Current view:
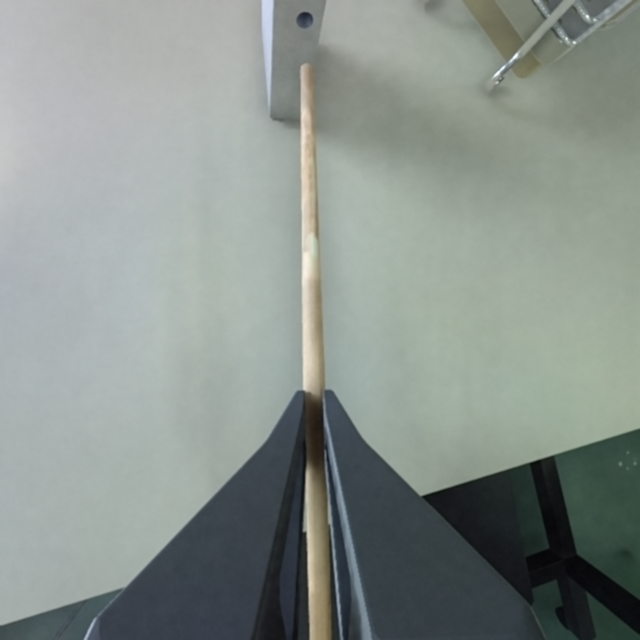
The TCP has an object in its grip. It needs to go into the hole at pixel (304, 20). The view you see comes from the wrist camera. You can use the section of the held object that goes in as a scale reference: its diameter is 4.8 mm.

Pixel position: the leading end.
(306, 67)

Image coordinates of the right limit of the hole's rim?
(313, 19)

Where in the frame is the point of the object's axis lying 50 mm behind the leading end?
(310, 209)

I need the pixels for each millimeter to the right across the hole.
3.1

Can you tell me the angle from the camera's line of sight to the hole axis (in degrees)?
45 degrees

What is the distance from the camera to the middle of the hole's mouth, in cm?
14.1 cm

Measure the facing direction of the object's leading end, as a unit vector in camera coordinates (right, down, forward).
[-0.03, -1.00, 0.00]

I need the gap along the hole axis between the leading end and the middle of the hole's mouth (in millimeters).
8 mm

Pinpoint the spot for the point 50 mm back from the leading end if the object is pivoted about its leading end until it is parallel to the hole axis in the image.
(319, 207)

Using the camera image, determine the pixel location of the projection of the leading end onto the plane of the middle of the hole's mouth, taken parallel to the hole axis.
(304, 45)

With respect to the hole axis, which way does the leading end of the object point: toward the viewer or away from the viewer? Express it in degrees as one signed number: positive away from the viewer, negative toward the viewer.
-1

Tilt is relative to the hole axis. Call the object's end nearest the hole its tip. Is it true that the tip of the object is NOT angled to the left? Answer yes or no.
yes

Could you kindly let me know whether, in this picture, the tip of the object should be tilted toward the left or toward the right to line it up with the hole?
The tip should be tilted toward the left.

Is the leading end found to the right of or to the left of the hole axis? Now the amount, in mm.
Left, 1 mm

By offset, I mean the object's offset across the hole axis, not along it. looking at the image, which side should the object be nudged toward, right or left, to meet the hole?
right

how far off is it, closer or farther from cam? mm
farther, 9 mm
